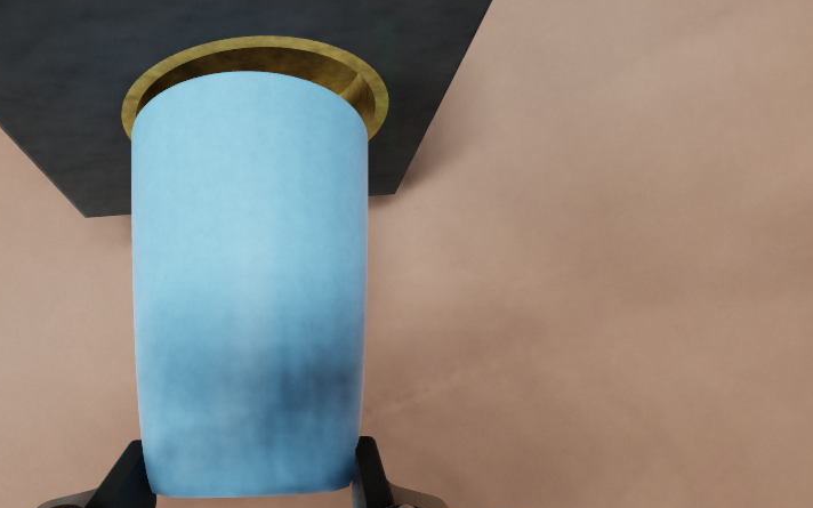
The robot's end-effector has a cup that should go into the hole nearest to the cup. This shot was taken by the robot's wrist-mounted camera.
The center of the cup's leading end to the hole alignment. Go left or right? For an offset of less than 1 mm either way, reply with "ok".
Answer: right
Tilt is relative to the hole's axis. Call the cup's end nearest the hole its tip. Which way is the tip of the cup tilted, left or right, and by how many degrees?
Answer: Right, 4 degrees
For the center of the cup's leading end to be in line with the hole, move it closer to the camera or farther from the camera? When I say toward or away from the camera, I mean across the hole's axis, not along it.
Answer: farther
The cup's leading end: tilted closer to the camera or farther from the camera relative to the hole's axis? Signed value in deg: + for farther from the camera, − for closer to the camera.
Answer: 5
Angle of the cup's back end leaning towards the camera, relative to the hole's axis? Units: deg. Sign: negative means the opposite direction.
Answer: 5
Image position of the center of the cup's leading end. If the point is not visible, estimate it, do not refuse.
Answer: [251, 148]
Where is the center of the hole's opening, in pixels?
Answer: [257, 124]
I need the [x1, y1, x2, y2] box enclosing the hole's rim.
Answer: [136, 46, 375, 175]
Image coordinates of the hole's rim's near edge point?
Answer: [252, 47]
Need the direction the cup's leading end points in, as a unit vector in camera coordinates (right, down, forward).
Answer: [-0.03, -0.93, 0.36]
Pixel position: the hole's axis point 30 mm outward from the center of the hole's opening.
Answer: [264, 202]
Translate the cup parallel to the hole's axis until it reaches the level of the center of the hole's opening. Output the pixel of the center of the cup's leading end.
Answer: [249, 121]
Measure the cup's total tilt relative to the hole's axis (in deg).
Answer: 6
